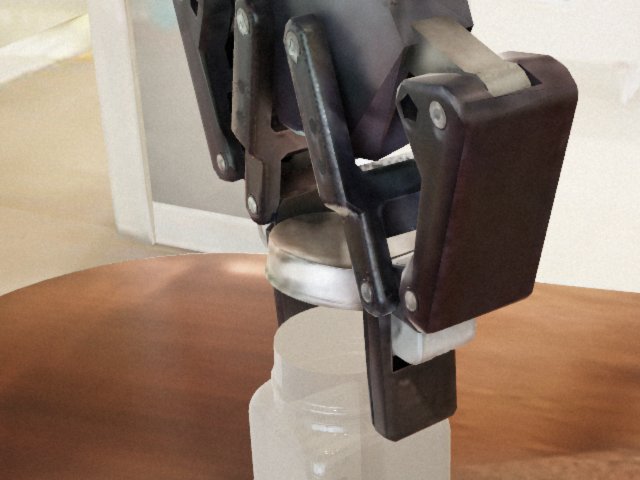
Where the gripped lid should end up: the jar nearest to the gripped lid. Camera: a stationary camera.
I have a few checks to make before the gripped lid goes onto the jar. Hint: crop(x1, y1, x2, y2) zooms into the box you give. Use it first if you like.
crop(180, 150, 490, 460)
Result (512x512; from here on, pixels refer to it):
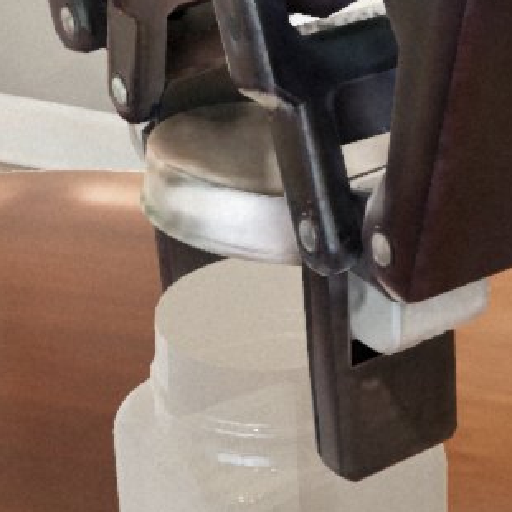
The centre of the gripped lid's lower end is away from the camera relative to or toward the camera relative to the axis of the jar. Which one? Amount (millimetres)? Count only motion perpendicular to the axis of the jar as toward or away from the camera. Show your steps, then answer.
Lower end at (286, 210), jar at (270, 307)
Gap along the axis ≈ 15.0 mm
Pushed straight on, it lands at (289, 294)
Its miss has a component of 12.7 px away from the camera
Scale that way ≈ 3.25 px/mm
Offset = 12.7 / 3.25 = 3.9 mm
Final answer: Away, 3.9 mm
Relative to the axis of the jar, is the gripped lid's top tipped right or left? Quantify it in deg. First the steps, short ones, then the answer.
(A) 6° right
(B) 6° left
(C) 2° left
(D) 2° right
Lower end at (286, 210)
10 mm back along its center line: (291, 149)
If it were straight, that would be at (284, 152)
The difference has a component of 6.9 px right
At about 6.56 px/mm, that's 6.9 / 6.56 = 1.1 mm
Its top leans asin(1.1 / 10) = 6° that way, so its lower end points left
Final answer: A
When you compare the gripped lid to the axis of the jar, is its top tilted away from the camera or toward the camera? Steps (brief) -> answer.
If it were straight, the gripped lid would be seen about 62° from end-on
It's seen about 68° from end-on
Its top leans 68 - 62 = 6° away from the camera, so its lower end points toward the camera
Final answer: Away
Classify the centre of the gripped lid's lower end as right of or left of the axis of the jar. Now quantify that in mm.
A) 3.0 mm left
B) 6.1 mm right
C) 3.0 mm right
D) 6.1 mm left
C
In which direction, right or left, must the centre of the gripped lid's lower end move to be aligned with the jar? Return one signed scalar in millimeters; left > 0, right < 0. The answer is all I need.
3.0
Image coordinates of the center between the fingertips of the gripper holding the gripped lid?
(302, 386)
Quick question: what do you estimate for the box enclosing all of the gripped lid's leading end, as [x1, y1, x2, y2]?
[139, 159, 433, 268]
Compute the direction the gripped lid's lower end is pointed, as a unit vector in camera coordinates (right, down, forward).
[-0.06, 0.94, 0.34]
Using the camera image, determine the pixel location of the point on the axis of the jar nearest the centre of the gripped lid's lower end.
(267, 222)
